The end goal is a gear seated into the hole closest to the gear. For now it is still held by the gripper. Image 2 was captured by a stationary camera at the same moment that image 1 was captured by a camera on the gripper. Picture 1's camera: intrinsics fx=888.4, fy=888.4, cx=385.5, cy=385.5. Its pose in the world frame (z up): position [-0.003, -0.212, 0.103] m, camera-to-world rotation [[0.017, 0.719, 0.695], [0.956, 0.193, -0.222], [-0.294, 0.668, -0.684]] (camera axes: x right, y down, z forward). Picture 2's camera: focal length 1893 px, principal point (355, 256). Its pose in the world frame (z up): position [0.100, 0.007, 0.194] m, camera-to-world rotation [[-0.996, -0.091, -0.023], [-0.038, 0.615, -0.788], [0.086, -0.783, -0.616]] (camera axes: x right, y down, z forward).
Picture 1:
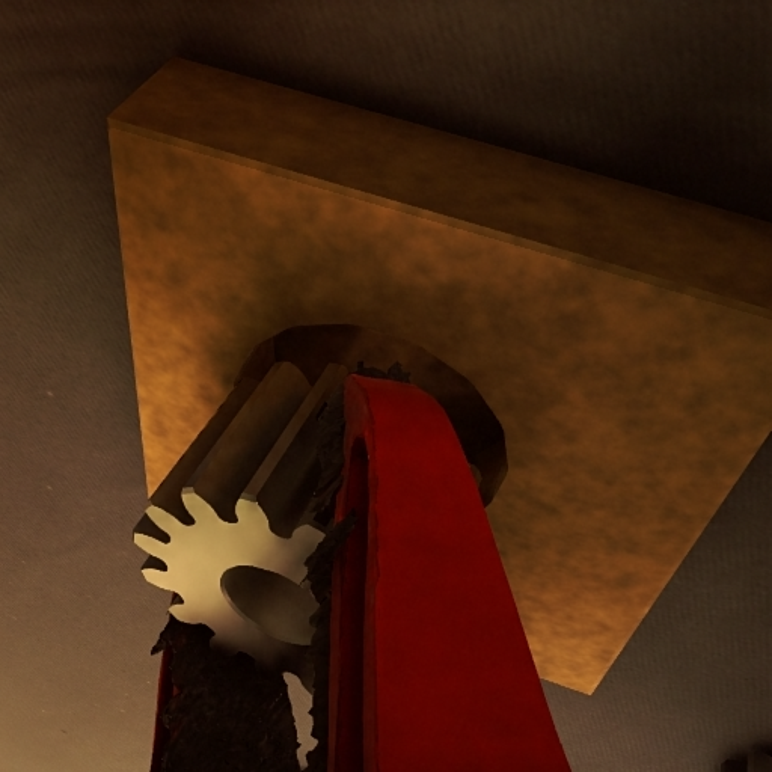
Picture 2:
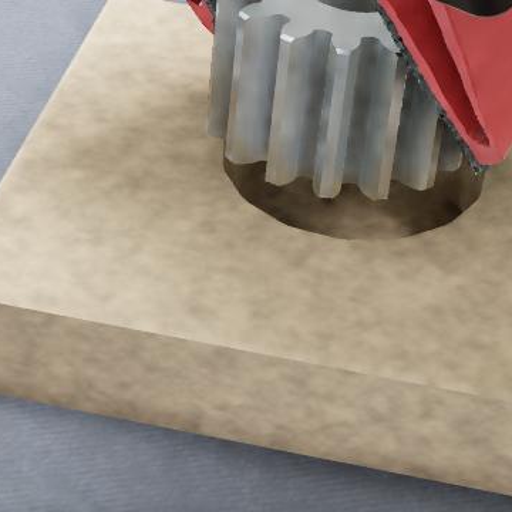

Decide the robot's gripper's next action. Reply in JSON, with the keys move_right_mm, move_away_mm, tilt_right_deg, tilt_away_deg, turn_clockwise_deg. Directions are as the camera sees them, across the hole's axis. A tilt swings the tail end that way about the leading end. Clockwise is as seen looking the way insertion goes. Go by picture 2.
{"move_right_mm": 3.3, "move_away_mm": -1.1, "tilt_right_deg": -2, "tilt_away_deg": -4, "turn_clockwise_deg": 0}
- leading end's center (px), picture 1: (350, 470)
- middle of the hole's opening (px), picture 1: (366, 436)
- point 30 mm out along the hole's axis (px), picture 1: (292, 604)
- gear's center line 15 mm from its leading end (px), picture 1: (307, 546)
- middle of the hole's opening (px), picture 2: (354, 159)
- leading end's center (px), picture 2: (336, 130)
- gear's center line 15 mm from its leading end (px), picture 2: (347, 47)
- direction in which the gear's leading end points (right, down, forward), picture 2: [-0.12, 0.82, 0.55]
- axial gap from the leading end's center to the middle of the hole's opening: 4 mm
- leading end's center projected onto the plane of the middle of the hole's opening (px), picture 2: (334, 153)
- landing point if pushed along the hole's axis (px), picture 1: (360, 449)
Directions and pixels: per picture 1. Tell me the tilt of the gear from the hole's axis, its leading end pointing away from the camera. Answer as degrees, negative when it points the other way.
0
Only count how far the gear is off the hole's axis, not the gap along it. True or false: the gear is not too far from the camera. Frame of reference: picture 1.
False
